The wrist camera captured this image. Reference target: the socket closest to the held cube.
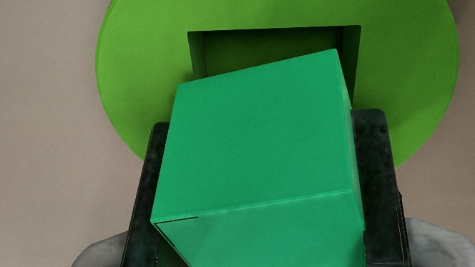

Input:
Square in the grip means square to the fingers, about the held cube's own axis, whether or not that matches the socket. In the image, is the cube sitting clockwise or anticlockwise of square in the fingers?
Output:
anticlockwise

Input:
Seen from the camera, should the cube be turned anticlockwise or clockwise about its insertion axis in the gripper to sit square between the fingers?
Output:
Clockwise

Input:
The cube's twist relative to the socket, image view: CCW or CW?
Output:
CCW

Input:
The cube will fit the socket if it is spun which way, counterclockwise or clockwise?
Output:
clockwise

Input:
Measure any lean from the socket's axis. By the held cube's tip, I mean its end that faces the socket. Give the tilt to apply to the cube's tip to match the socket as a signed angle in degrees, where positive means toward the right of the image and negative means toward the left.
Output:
-2°

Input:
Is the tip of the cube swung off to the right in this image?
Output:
Yes.

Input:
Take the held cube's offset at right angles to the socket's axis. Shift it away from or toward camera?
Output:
Toward

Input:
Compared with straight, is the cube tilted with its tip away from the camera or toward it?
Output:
It's tilted with its tip toward the camera.

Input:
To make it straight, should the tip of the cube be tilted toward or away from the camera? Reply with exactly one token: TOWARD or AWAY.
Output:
AWAY
